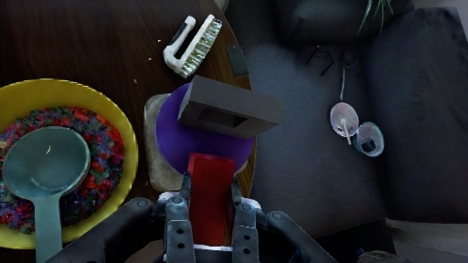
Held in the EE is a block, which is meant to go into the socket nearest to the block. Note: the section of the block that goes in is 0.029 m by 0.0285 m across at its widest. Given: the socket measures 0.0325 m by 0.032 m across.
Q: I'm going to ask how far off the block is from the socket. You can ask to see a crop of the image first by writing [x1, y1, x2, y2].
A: [130, 50, 330, 250]
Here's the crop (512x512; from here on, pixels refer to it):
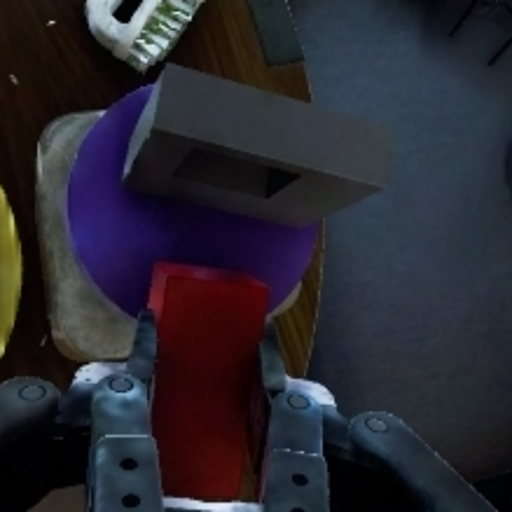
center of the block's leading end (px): (210, 273)
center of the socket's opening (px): (233, 175)
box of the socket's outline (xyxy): [170, 146, 302, 199]
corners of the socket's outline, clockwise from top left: (192, 146), (302, 175), (266, 199), (170, 175)
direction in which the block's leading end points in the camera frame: [0.15, -0.99, -0.02]
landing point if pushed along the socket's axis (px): (227, 174)
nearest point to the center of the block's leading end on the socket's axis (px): (215, 274)
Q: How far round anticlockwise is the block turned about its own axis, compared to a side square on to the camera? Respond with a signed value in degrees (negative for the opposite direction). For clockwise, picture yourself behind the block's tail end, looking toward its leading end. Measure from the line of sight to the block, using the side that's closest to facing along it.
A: -13
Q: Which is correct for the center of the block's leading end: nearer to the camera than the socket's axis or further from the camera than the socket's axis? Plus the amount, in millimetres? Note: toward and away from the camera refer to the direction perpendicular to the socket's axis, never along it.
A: Can't tell exactly from this view: probably between 4 mm nearer and 6 mm further. A closer look or another angle would help.
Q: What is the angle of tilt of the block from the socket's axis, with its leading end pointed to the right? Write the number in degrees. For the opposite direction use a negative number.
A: -1
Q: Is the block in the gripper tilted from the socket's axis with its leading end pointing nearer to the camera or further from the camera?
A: nearer
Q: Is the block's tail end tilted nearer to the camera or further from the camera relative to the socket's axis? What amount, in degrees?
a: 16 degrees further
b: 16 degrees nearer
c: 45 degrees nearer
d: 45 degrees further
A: a
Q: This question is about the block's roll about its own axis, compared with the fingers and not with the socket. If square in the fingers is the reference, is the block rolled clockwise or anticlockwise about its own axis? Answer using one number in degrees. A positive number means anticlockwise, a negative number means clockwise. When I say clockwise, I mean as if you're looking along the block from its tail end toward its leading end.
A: -9
